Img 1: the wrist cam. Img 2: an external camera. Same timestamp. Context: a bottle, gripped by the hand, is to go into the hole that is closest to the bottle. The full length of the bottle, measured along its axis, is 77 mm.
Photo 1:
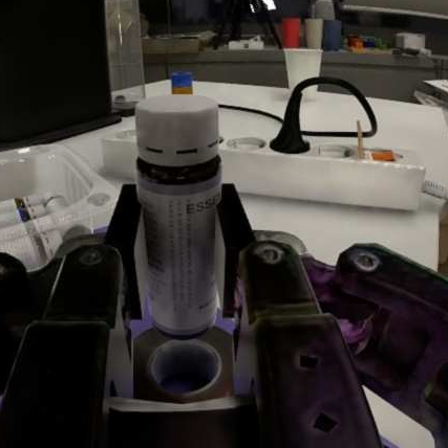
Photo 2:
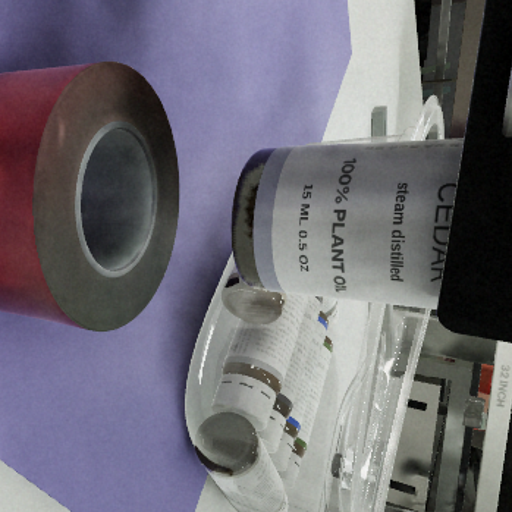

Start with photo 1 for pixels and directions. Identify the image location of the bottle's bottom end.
(183, 317)
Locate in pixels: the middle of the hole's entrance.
(184, 365)
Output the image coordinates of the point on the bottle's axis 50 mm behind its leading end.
(179, 195)
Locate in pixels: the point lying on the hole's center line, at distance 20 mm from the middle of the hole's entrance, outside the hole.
(183, 334)
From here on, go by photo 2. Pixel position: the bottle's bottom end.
(255, 219)
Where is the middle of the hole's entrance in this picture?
(120, 200)
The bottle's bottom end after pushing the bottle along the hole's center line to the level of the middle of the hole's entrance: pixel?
(121, 212)
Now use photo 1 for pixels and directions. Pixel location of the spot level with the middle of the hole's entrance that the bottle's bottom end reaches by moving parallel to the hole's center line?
(185, 360)
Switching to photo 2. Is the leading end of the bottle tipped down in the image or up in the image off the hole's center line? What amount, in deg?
down, 1°
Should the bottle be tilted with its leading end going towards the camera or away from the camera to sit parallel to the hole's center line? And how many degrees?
towards, 1°
